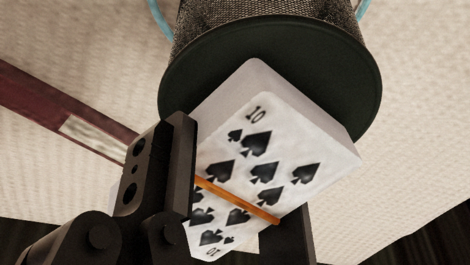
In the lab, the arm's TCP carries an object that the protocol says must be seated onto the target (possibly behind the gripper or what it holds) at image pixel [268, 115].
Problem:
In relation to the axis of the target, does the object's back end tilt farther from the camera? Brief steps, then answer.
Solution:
Leading end at (225, 160)
20 mm back along its center line: (232, 200)
If it were straight, that would be at (225, 204)
The difference has a component of 2.8 px closer to the camera
At about 1.37 px/mm, that's 2.8 / 1.37 = 2.0 mm
Its back end leans asin(2.0 / 20) = 6° that way, so its leading end points farther from the camera
Answer: no
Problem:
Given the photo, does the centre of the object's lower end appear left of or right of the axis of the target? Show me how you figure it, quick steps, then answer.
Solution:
Leading end at (225, 160), target at (268, 115)
Gap along the axis ≈ 9.3 mm
Pushed straight on, it lands at (225, 142)
Its miss has a component of 44.0 px left
Scale that way ≈ 2.48 px/mm
Offset = 44.0 / 2.48 = 17.7 mm
Answer: left
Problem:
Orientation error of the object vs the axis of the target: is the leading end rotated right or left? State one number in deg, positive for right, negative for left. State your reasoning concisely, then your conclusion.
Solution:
Leading end at (225, 160)
20 mm back along its center line: (232, 200)
If it were straight, that would be at (225, 204)
The difference has a component of 7.6 px right
At about 2.73 px/mm, that's 7.6 / 2.73 = 2.8 mm
Its back end leans asin(2.8 / 20) = 8° that way, so its leading end points left
Answer: -8
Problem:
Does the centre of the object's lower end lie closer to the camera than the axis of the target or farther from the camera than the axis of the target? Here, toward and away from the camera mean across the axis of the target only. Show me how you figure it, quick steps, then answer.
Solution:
Leading end at (225, 160), target at (268, 115)
Gap along the axis ≈ 9.3 mm
Pushed straight on, it lands at (225, 142)
Its miss has a component of 25.2 px farther from the camera
Scale that way ≈ 1.62 px/mm
Offset = 25.2 / 1.62 = 15.6 mm
Answer: farther
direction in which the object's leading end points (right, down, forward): [-0.14, -0.68, 0.72]
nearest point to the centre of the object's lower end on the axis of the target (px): (270, 133)
